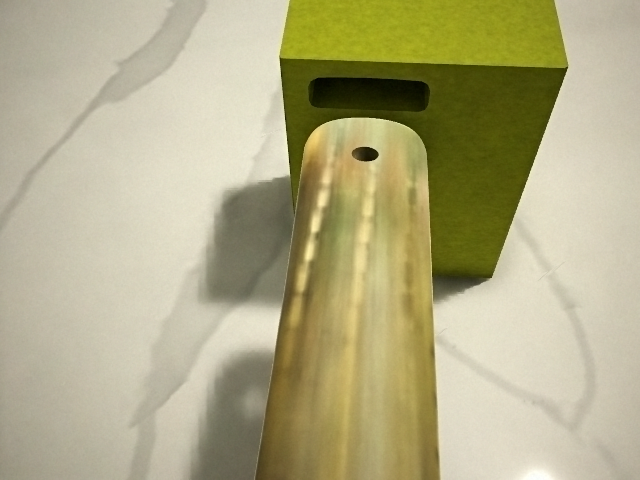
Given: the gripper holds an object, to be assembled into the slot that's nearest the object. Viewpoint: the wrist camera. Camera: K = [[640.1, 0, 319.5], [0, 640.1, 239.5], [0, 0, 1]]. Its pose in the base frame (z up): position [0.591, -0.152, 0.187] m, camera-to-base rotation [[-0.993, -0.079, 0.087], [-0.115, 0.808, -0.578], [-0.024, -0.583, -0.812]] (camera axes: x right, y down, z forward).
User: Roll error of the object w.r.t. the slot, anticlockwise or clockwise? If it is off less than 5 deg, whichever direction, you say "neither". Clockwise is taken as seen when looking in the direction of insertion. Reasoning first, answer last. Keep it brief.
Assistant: Across its leading end, its midline runs from [333, 124] to [399, 127]
Matched to the slot, that would run from [333, 124] to [399, 127]
So it's rolled about 0°
=> neither
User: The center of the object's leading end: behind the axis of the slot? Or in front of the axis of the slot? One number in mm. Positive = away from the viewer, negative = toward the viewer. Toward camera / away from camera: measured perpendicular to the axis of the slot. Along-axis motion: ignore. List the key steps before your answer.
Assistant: Leading end at [366, 126], slot at [368, 94]
Gap along the axis ≈ 16.5 mm
Pushed straight in, it lands at [369, 81]
Its miss has a component of 12.6 px toward the viewer
Scale that way ≈ 2.93 px/mm
Offset = 12.6 / 2.93 = 4.3 mm
=> -4.3
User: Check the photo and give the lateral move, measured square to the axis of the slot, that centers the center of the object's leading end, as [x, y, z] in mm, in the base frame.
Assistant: [0.0, 0.0, -4.3]
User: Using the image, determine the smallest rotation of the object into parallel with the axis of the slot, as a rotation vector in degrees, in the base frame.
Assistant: [-14, 0, 0]
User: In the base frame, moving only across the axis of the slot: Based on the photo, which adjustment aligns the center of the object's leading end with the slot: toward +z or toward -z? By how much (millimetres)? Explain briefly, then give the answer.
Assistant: Move to the right ≈ 0.1 mm, along [-1.00, -0.03, -0.01]
Move away from the viewer ≈ 4.3 mm, along [0.01, 0.00, -1.00]
z: 0.1 × -0.01 + 4.3 × -1.0 = -4.3 mm
=> -z, 4.3 mm
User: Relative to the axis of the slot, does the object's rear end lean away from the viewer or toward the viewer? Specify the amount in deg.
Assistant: Toward, 14 deg
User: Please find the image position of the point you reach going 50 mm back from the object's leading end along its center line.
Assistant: [358, 262]
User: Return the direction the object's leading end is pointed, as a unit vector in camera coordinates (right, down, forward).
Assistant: [0.09, -0.65, 0.76]
